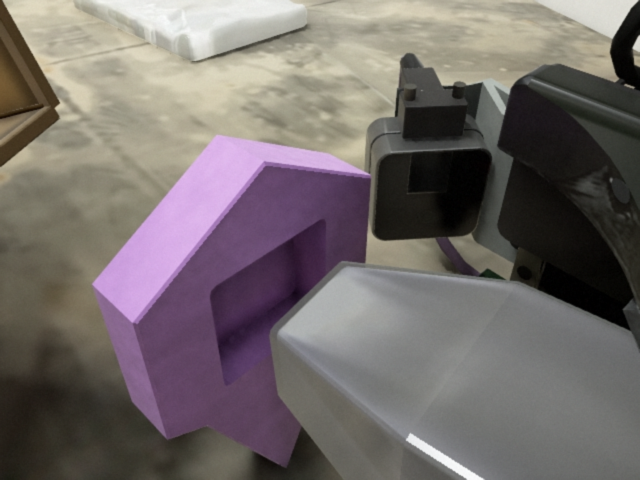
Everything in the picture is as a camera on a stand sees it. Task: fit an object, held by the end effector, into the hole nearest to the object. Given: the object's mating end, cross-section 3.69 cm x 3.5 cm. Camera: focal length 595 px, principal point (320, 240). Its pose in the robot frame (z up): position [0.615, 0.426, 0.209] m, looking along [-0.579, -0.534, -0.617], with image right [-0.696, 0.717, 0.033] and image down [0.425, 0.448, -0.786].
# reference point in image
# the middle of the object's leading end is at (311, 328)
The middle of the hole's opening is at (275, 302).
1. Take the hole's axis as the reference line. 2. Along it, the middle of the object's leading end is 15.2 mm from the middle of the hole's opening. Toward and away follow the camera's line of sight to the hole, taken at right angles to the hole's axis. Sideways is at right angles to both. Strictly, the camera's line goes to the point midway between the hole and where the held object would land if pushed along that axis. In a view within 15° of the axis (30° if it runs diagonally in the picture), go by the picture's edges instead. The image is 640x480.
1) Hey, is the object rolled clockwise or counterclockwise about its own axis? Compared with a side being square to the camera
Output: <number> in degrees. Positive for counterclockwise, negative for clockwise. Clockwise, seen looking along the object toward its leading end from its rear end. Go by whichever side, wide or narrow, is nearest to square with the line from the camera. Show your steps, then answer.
Across its leading end, its midline runs from (272, 367) to (345, 294)
Square to the camera, that would run from (281, 380) to (339, 278)
So it's rolled about 32° clockwise
Answer: -32
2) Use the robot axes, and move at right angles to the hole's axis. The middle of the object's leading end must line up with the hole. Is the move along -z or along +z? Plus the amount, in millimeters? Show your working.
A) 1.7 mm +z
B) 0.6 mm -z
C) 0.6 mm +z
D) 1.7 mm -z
Move down in the image ≈ 0.2 mm, along [0.82, 0.00, -0.57]
Move farther from the camera ≈ 1.9 mm, along [-0.57, 0.00, -0.82]
z: 0.2 × -0.57 + 1.9 × -0.82 = -1.7 mm
Answer: D
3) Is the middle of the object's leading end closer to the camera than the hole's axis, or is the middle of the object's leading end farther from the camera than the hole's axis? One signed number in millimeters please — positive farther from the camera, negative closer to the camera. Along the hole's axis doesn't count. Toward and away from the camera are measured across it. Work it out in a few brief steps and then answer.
Leading end at (311, 328), hole at (275, 302)
Gap along the axis ≈ 15.2 mm
Pushed straight in, it lands at (272, 300)
Its miss has a component of 3.7 px closer to the camera
Scale that way ≈ 1.91 px/mm
Offset = 3.7 / 1.91 = 1.9 mm
Answer: -1.9
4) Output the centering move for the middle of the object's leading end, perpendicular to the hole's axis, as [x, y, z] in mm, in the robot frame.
[-1.0, 0.0, -1.7]
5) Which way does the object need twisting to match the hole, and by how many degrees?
Clockwise, 3°
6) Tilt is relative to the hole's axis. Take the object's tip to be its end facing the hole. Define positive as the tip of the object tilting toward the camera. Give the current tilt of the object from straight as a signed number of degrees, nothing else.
3
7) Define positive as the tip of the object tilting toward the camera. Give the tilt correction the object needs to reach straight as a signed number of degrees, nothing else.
-3
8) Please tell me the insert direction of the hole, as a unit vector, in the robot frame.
[0.00, -1.00, 0.00]
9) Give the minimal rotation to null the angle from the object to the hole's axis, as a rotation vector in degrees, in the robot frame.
[-1, 0, -6]
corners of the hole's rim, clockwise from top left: (208, 290), (326, 215), (325, 312), (225, 388)
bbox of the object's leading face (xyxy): [267, 256, 345, 400]
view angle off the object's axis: 65°
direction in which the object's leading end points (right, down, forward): [-0.79, -0.39, 0.47]
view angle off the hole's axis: 58°
